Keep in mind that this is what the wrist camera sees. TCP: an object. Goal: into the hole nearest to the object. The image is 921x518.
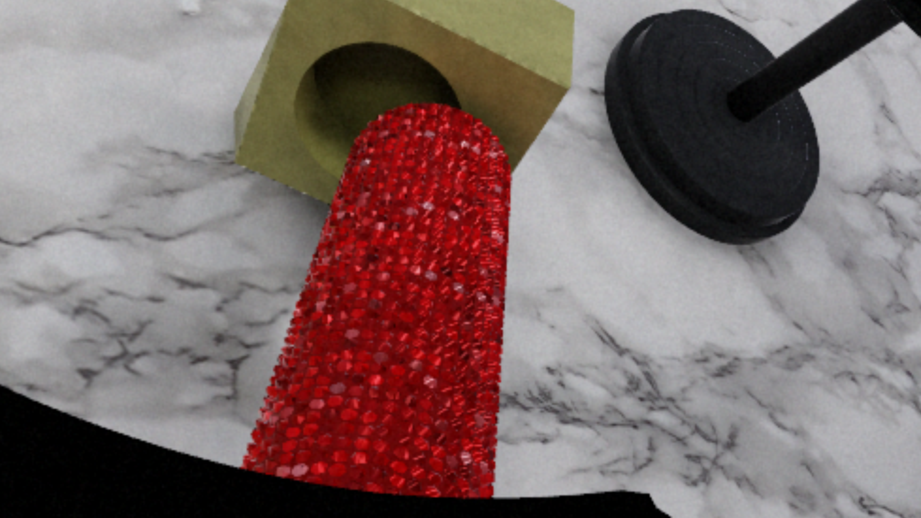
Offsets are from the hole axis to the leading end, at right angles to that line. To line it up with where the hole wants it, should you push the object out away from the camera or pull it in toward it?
Pull in
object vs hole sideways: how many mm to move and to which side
15 mm, left
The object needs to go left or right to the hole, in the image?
Left
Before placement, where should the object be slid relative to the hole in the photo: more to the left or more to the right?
It should be slid more to the left.
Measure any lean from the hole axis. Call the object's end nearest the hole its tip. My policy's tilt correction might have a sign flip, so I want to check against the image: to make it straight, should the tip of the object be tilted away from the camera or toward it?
The tip should be tilted toward the camera.
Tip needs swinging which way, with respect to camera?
Toward the camera.
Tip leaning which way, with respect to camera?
Away from the camera.
